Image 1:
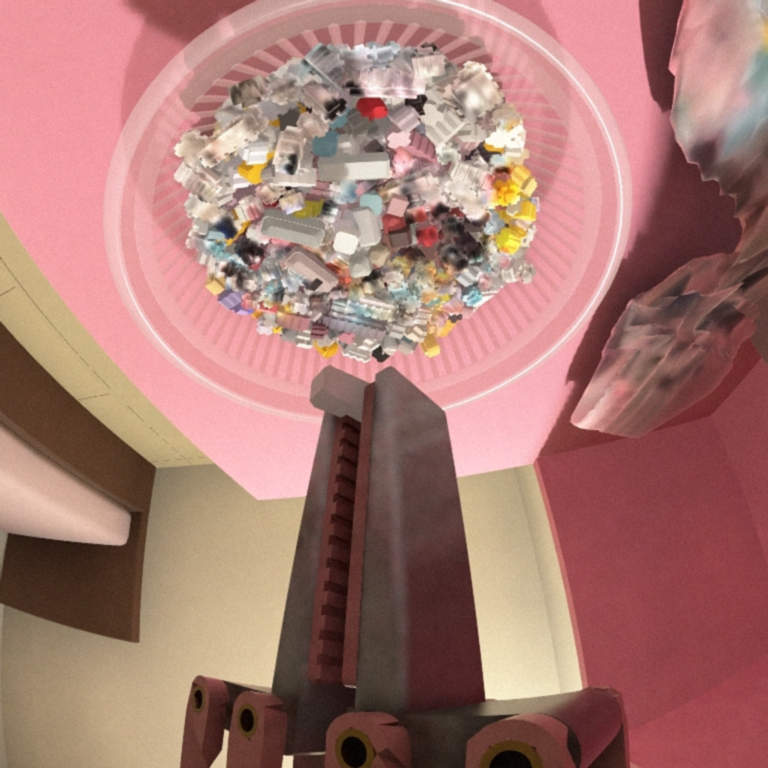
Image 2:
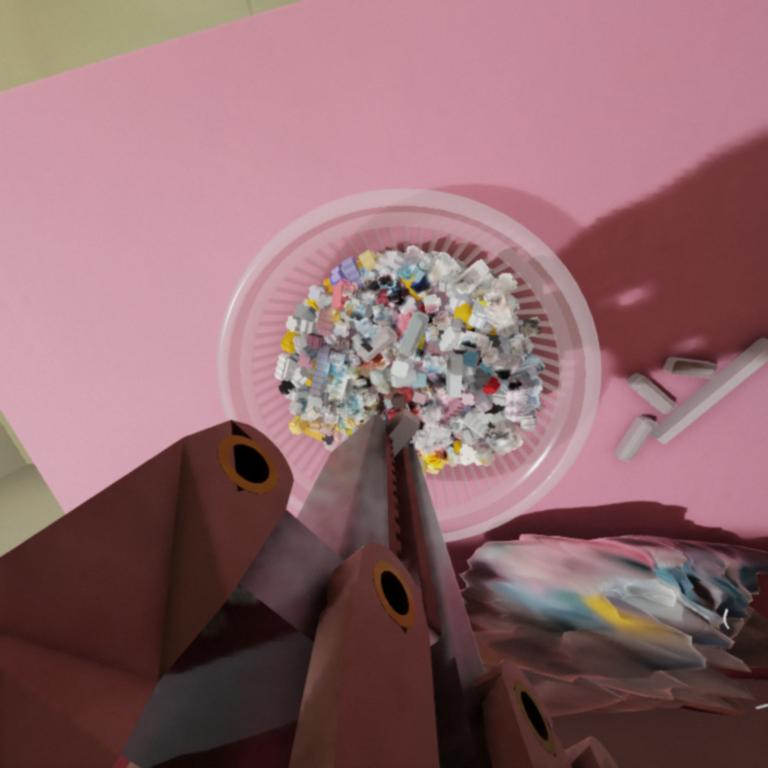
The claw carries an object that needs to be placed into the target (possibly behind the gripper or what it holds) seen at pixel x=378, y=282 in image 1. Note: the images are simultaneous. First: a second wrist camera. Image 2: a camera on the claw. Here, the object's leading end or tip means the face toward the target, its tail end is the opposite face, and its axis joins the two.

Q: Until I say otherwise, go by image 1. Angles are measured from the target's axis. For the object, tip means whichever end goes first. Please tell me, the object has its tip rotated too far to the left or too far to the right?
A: Too far to the right.
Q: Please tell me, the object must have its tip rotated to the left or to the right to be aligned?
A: To the left.
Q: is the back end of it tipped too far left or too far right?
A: left
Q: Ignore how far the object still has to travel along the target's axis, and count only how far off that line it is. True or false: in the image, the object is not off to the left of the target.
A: False
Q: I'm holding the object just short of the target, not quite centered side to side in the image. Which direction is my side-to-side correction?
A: Rightward.
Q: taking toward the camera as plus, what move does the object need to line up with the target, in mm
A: -2.0 mm
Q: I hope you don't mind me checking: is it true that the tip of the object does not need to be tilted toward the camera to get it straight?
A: No
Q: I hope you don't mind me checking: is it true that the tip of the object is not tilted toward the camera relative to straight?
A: Yes
